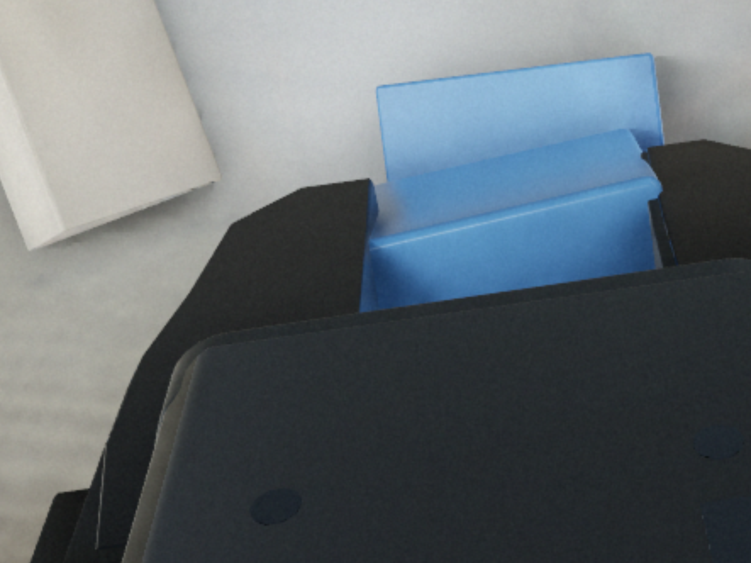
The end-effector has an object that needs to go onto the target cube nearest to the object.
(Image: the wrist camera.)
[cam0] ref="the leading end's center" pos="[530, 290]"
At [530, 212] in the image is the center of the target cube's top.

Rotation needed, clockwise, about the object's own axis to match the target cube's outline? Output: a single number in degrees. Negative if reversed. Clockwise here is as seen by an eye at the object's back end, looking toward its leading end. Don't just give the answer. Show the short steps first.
Across its leading end, its midline runs from [400, 320] to [660, 260]
Matched to the target cube, that would run from [397, 307] to [662, 272]
So it's rolled about 6° anticlockwise
Answer: 6

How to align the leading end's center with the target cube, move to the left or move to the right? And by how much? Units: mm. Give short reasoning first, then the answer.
Leading end at [530, 290], target cube at [530, 212]
Gap along the axis ≈ 3.0 mm
Pushed straight on, it lands at [533, 285]
Its miss has a component of 2.1 px to the right
Scale that way ≈ 9.65 px/mm
Offset = 2.1 / 9.65 = 0.2 mm
Answer: left, 0.2 mm

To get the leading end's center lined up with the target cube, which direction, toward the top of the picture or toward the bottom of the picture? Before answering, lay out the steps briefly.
Leading end at [530, 290], target cube at [530, 212]
Gap along the axis ≈ 3.0 mm
Pushed straight on, it lands at [533, 285]
Its miss has a component of 73.2 px toward the bottom of the picture
Scale that way ≈ 9.62 px/mm
Offset = 73.2 / 9.62 = 7.6 mm
Answer: up

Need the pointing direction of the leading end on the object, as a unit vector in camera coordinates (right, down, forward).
[-0.06, -0.15, 0.99]
